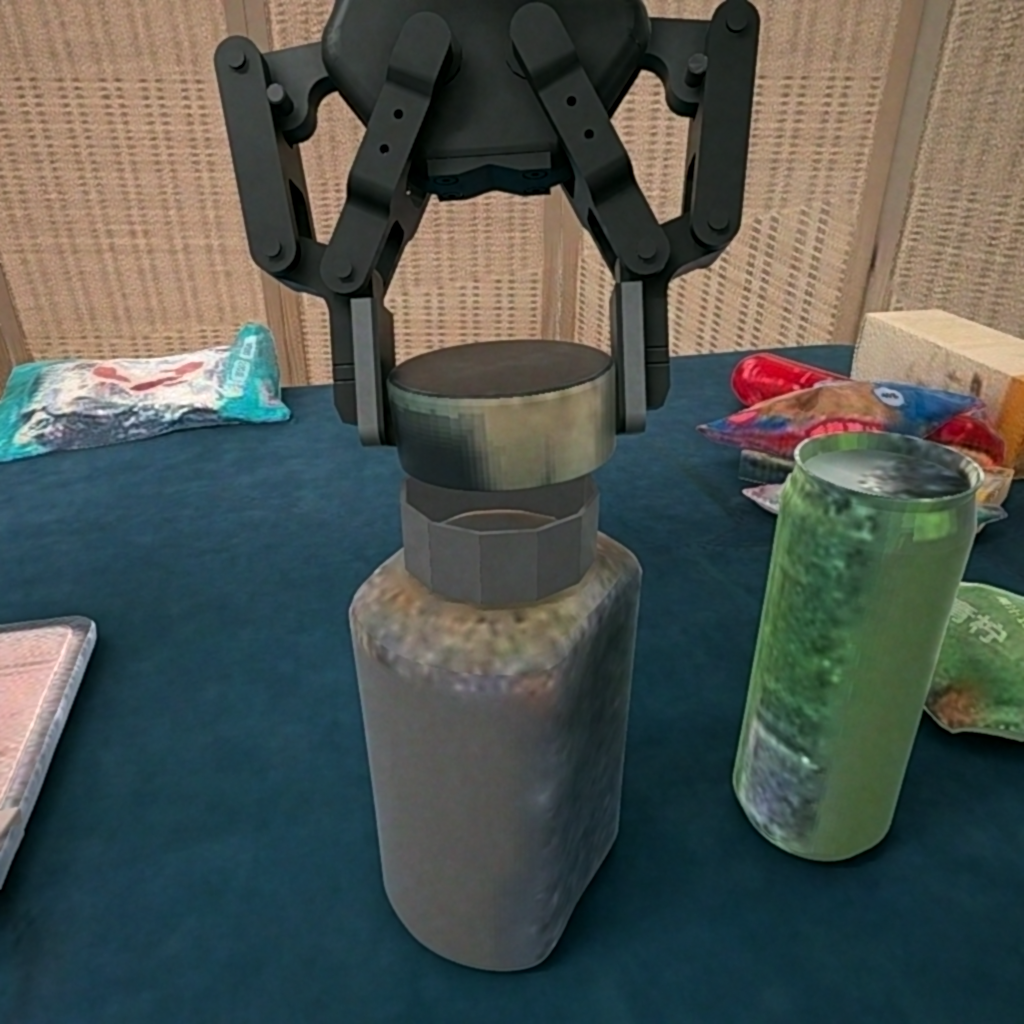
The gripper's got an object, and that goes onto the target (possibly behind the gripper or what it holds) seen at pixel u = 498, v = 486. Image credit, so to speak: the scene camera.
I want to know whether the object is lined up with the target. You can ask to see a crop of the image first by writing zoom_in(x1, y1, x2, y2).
zoom_in(310, 250, 660, 600)
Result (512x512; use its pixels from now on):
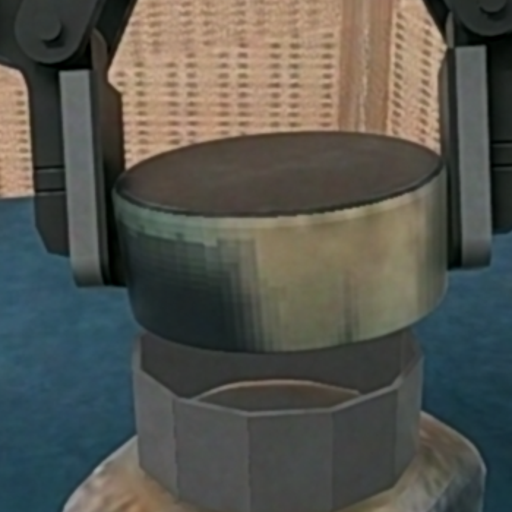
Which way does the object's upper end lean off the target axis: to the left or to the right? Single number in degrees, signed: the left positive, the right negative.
4
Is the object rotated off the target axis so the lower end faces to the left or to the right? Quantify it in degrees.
4° right
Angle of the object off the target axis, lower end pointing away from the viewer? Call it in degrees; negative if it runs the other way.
-3
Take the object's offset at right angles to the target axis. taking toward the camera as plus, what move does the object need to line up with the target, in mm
+10 mm
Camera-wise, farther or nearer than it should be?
Farther
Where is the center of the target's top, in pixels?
(276, 345)
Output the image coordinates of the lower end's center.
(288, 291)
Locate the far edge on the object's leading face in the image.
(287, 242)
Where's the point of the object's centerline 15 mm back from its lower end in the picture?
(282, 216)
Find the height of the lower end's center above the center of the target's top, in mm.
7
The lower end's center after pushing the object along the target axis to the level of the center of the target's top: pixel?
(288, 323)
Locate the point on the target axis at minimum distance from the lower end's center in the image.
(275, 312)
